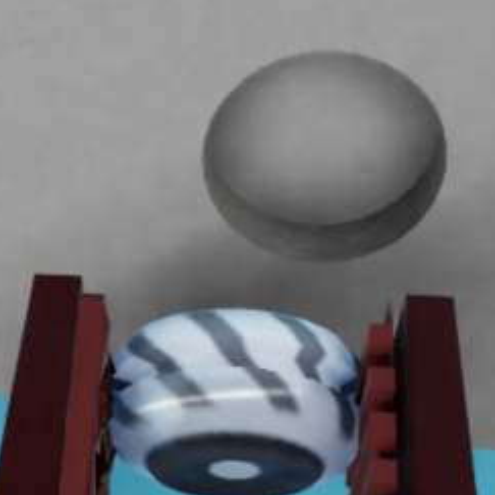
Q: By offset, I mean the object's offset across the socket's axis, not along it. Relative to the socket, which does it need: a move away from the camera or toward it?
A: toward

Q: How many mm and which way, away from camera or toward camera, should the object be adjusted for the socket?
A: 8 mm toward the camera.

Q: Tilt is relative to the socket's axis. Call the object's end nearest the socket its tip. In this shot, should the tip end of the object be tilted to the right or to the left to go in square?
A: It should be tilted to the left.

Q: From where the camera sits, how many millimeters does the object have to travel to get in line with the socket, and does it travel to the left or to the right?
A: 8 mm, to the right

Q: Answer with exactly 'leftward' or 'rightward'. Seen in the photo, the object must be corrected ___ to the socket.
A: rightward

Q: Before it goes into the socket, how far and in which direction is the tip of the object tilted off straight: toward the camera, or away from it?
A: 27° toward the camera
